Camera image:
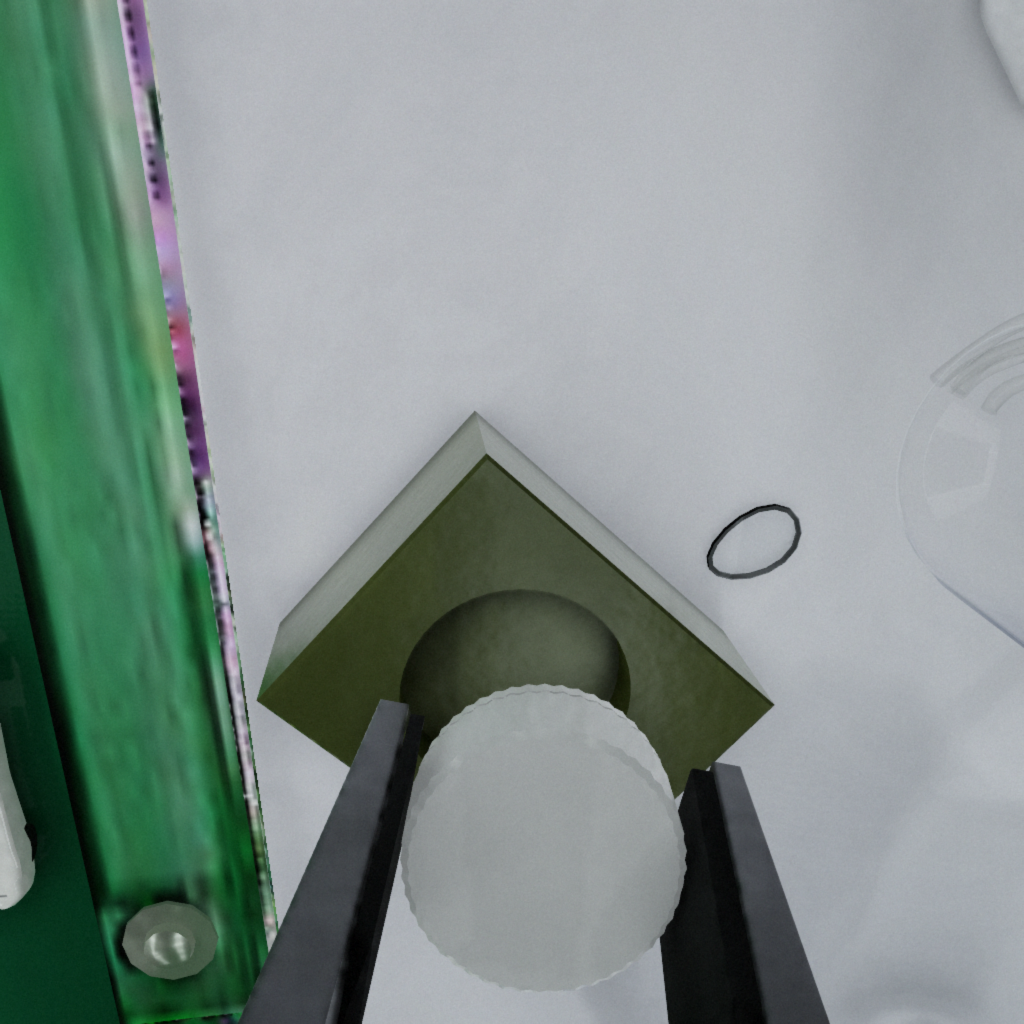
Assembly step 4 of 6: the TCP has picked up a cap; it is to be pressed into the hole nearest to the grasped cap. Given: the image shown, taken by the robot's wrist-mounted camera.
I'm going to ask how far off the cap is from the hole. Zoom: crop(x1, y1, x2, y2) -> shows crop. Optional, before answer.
crop(160, 420, 700, 960)
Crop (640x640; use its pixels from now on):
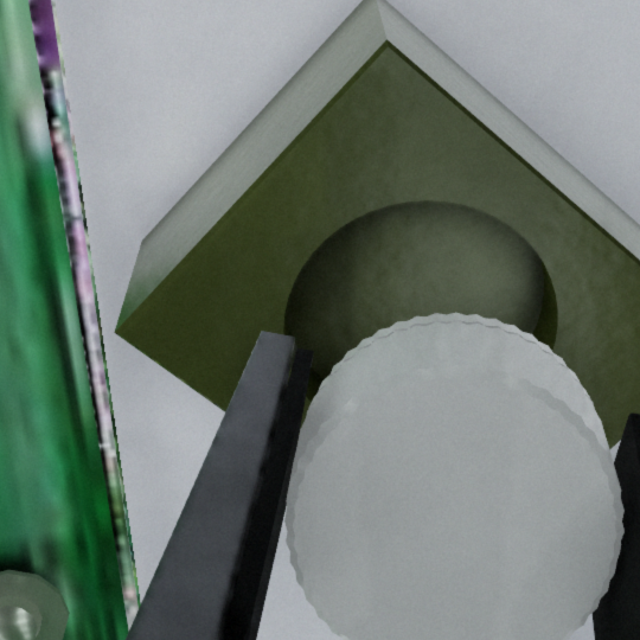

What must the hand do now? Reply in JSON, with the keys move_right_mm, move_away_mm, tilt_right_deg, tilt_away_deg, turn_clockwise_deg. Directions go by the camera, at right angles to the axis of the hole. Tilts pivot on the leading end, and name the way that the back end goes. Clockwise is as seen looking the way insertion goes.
{"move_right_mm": -0.4, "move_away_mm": 0.0, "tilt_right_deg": 4, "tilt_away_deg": 10, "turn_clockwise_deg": 0}

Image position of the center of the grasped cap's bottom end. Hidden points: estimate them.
[451, 455]

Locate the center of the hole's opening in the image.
[422, 328]

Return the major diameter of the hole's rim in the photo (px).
276 px

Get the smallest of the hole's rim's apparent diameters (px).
244 px

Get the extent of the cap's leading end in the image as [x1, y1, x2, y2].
[301, 312, 601, 594]

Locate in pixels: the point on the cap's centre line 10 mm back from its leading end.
[452, 493]

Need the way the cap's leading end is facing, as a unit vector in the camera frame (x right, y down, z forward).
[0.01, -0.16, 0.99]

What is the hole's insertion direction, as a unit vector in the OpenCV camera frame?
[-0.09, -0.31, 0.95]

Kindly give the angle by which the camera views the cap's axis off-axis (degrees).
25.7 degrees

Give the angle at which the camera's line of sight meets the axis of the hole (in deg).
29.2 degrees

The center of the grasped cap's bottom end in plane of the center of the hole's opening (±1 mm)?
no

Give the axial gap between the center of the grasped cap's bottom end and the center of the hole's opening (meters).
0.0336 m

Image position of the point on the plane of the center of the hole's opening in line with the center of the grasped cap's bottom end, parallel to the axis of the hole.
[424, 327]

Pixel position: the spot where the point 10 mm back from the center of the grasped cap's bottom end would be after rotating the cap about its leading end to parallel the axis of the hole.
[461, 505]
